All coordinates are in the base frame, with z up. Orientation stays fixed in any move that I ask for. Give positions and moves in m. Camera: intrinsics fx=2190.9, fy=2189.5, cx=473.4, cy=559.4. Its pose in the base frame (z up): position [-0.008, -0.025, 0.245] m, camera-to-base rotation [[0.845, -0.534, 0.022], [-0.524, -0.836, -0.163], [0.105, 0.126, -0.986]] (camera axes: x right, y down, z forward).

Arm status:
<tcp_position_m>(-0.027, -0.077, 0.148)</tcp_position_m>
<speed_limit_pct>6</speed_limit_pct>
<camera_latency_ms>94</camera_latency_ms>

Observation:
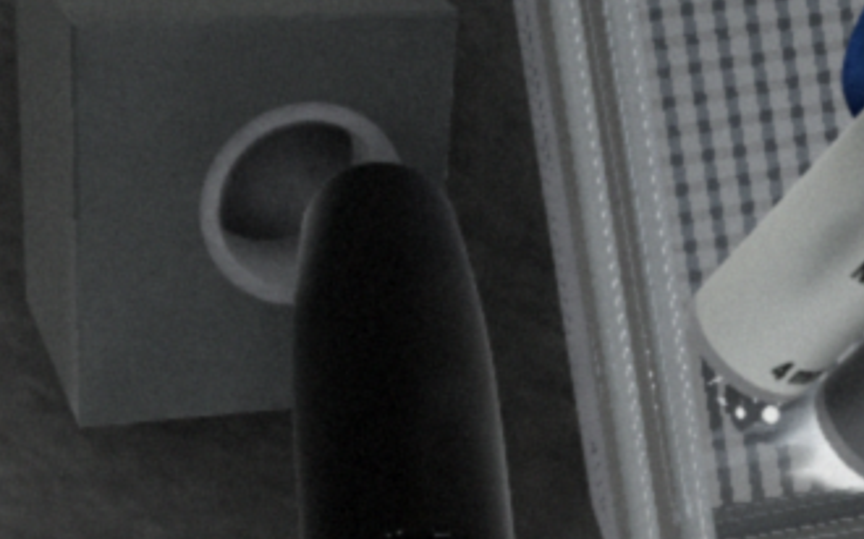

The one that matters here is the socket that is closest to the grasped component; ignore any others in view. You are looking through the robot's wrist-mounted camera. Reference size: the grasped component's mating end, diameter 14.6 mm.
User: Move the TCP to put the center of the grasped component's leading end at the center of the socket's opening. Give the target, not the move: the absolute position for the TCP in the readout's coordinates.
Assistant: (-0.031, -0.072, 0.136)
